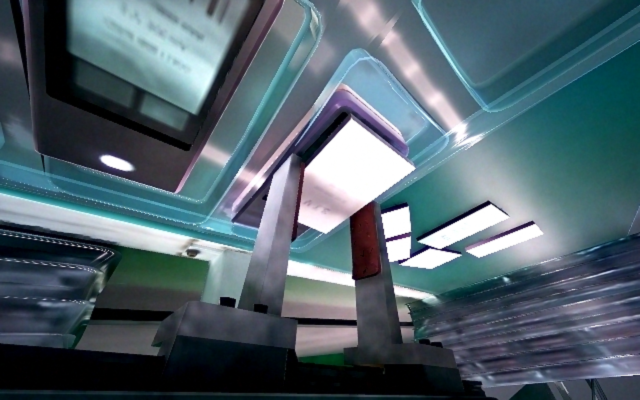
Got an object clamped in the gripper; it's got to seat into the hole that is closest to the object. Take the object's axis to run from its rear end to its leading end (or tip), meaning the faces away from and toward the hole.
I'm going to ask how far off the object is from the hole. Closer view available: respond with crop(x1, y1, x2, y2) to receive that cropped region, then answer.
crop(250, 50, 490, 290)
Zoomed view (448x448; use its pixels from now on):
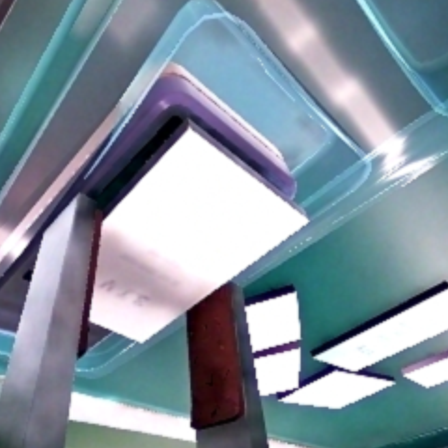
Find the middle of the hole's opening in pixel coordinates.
(144, 239)
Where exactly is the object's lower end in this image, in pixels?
(158, 250)
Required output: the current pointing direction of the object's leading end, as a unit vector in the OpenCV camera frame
[-0.03, -0.74, 0.67]
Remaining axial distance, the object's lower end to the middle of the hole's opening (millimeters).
7 mm
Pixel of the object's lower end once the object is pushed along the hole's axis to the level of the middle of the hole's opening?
(154, 233)
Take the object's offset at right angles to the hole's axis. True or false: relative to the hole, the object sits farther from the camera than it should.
False
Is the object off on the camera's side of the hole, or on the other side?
the camera's side
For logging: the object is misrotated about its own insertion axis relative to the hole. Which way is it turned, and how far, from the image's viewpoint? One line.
counterclockwise 2 degrees
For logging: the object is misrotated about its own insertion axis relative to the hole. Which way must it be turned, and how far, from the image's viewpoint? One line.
clockwise 2 degrees
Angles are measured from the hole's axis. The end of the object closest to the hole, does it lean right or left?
It leans right.
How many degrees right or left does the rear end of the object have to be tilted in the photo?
5° right.
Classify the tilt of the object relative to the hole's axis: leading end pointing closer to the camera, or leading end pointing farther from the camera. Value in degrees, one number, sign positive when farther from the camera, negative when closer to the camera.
6
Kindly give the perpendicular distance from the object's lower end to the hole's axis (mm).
4 mm
